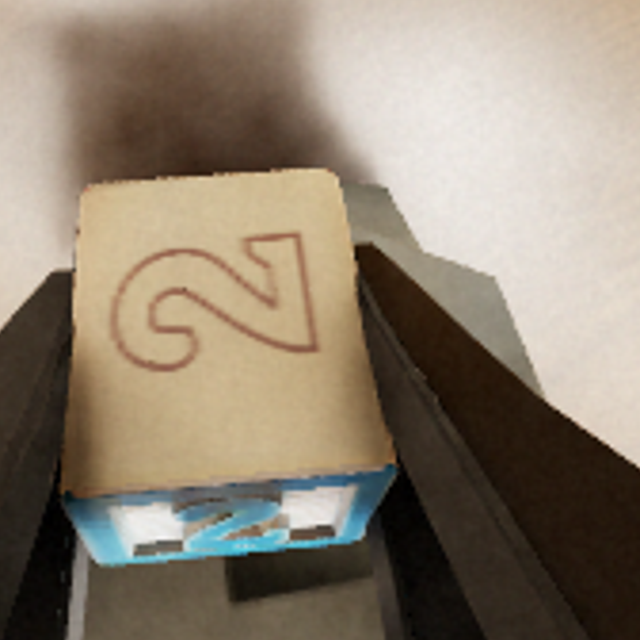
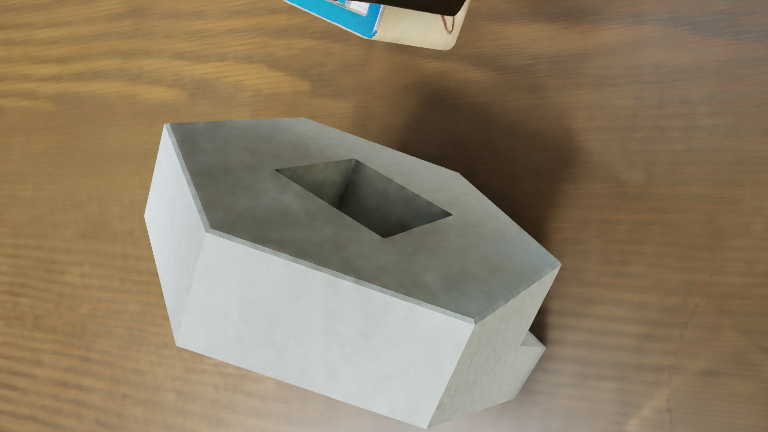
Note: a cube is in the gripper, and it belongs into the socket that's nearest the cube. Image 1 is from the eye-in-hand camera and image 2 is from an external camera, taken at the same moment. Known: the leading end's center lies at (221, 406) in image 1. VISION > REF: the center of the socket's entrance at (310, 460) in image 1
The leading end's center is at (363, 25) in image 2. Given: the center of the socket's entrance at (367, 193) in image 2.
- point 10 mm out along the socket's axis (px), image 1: (316, 440)
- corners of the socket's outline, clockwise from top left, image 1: (201, 370), (376, 343), (438, 564), (228, 604)
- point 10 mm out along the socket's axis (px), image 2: (381, 153)
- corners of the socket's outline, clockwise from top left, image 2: (273, 169), (354, 158), (453, 215), (384, 238)
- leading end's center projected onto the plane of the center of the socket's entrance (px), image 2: (317, 165)
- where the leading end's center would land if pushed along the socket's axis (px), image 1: (219, 481)
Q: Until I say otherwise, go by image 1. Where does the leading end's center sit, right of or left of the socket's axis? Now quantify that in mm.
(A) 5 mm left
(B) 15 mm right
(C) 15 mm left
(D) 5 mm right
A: C
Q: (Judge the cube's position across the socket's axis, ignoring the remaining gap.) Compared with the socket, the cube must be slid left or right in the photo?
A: Right
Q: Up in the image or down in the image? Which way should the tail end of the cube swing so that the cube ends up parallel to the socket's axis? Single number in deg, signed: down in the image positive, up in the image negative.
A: 0
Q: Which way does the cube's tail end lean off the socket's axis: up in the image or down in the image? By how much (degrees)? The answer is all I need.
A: 0°
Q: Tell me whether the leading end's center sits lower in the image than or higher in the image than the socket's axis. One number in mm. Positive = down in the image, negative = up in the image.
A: 3
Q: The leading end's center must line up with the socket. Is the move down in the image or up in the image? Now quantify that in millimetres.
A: up, 3 mm
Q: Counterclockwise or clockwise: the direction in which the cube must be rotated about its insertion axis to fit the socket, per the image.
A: counterclockwise
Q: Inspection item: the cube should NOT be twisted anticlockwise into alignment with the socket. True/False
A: False
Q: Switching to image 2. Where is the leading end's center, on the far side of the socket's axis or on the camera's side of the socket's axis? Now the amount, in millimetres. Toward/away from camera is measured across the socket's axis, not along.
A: far side, 7 mm
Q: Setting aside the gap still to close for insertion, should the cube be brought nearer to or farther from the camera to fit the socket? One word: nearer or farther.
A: nearer
